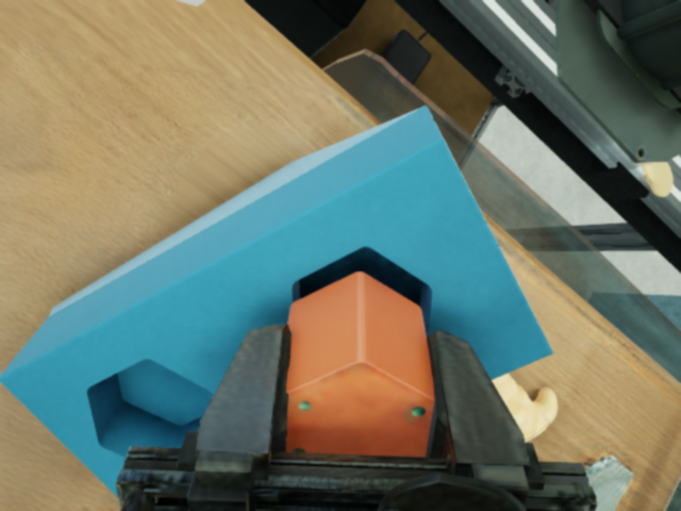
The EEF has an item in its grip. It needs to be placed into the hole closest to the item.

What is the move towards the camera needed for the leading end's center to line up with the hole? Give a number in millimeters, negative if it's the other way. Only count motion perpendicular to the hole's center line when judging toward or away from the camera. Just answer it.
4.2
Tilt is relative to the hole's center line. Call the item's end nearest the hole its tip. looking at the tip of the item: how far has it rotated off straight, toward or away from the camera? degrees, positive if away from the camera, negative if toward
-4°
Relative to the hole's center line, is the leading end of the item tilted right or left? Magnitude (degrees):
0°
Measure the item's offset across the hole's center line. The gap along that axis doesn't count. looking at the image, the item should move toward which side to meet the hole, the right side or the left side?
the right side
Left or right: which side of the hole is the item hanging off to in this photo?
left
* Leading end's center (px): (356, 334)
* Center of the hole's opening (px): (362, 319)
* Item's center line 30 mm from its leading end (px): (357, 406)
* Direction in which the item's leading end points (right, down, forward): [0.02, -0.50, 0.87]
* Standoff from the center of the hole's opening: 2.0 mm
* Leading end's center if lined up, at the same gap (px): (362, 322)
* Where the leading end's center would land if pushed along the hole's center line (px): (356, 331)
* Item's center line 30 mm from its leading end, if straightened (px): (357, 401)
